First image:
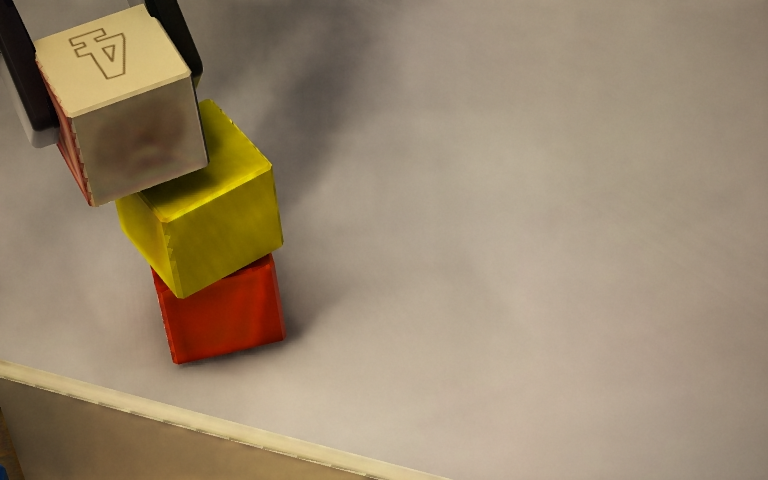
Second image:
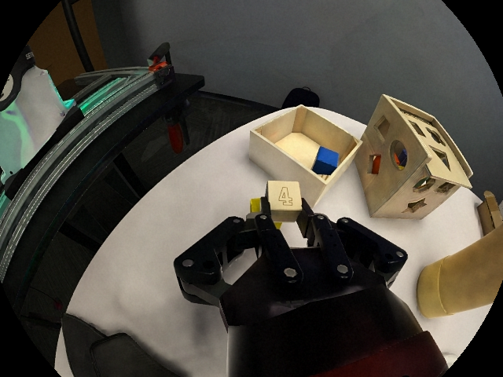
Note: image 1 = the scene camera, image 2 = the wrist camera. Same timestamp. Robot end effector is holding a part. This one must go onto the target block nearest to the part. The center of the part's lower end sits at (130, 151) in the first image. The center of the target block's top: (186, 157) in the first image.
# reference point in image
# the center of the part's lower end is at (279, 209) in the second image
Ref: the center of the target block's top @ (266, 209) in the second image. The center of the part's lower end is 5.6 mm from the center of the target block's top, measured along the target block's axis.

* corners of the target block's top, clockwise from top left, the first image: (99, 148), (209, 94), (275, 165), (163, 222)
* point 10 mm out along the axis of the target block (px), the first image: (180, 126)
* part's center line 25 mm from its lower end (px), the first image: (111, 69)
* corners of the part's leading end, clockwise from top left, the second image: (264, 196), (292, 196), (295, 222), (265, 222)
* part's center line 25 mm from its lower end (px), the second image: (284, 196)
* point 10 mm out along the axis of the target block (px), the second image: (267, 204)
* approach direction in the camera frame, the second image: [-0.03, 0.57, 0.82]
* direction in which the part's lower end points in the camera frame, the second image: [-0.03, 0.54, 0.84]
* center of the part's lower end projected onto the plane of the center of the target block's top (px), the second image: (278, 211)
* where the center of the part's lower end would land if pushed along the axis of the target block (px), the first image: (134, 168)

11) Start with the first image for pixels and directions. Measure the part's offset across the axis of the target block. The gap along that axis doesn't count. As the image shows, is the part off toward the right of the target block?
No

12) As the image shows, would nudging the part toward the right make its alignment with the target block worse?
No

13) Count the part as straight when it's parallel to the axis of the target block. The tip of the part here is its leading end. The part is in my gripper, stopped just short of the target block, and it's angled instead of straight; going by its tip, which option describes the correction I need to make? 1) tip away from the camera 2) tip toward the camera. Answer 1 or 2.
1

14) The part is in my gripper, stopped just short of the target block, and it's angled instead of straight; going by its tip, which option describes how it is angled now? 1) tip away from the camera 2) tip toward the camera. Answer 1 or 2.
2

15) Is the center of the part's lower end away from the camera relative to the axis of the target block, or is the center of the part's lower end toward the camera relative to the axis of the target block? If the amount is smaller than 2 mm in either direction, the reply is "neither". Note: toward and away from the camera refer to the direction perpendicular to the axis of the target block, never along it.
neither

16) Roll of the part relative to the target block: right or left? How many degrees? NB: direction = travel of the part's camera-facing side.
left, 9°

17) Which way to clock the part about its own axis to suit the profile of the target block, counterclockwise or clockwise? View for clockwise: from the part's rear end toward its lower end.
counterclockwise
